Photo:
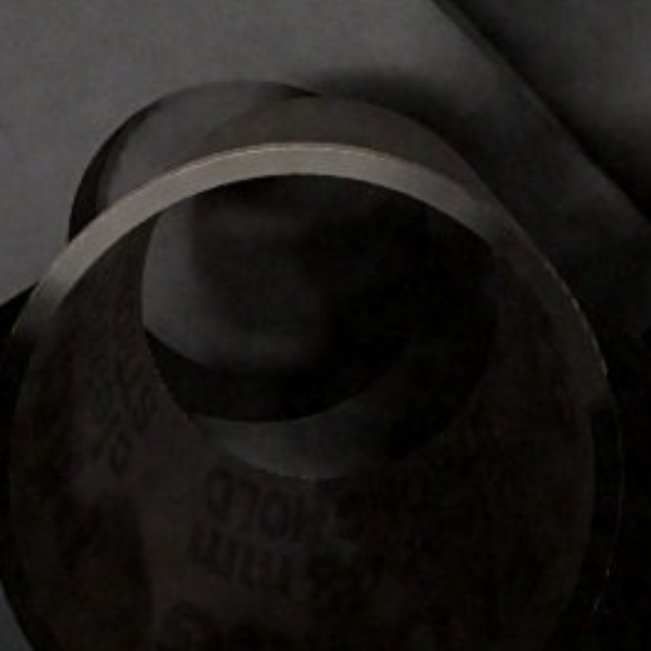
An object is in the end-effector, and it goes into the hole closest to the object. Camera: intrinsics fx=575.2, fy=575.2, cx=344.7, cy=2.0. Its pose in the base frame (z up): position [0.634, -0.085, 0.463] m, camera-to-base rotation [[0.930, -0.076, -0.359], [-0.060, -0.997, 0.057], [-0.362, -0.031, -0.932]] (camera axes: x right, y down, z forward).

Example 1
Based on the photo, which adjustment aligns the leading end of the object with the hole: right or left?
Left
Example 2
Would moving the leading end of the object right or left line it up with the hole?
Left
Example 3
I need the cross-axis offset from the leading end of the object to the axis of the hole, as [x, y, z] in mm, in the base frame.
[-16.0, 2.9, 6.0]
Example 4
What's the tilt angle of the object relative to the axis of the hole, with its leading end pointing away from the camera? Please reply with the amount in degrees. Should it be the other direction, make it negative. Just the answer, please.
10
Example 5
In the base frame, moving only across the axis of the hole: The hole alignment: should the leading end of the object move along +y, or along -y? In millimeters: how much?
2.9 mm +y
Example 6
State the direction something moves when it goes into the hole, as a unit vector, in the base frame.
[-0.32, 0.19, -0.93]
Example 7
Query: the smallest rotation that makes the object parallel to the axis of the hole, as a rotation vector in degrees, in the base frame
[9, -2, -3]
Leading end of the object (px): (319, 294)
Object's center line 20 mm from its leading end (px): (313, 347)
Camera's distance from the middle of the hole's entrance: 14.8 cm
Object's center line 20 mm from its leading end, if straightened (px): (311, 365)
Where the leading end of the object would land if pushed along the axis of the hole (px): (323, 267)
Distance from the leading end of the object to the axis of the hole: 17.3 mm
